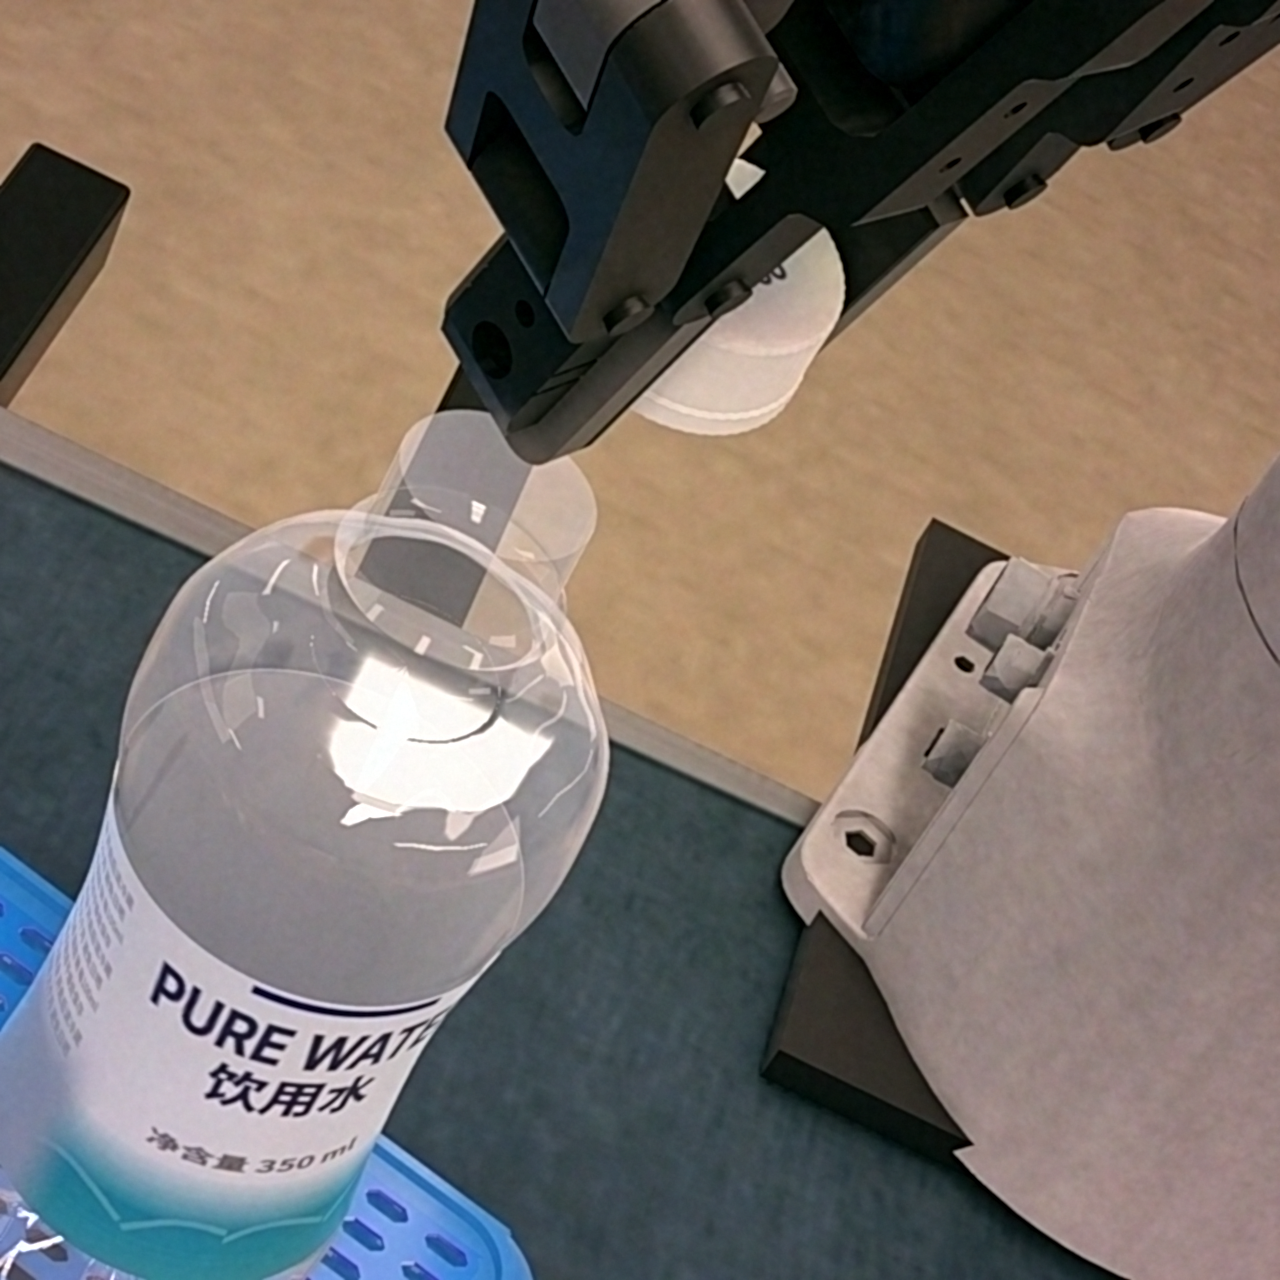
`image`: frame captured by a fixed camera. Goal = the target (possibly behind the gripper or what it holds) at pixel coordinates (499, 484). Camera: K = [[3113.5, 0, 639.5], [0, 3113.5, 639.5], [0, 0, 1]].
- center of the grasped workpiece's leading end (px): (676, 327)
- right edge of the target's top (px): (593, 533)
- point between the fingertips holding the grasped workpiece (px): (646, 318)
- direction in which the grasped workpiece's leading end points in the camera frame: [-0.39, 0.54, 0.75]
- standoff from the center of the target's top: 28 mm
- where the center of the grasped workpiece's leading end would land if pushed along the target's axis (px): (584, 499)
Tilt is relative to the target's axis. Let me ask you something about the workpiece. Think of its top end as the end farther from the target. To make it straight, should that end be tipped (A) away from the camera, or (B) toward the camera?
A
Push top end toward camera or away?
away
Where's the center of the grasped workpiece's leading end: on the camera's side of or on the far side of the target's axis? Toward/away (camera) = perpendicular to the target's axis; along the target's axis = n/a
far side
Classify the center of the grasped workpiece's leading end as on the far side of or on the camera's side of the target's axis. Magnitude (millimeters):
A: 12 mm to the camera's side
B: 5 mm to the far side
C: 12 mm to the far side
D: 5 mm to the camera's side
B
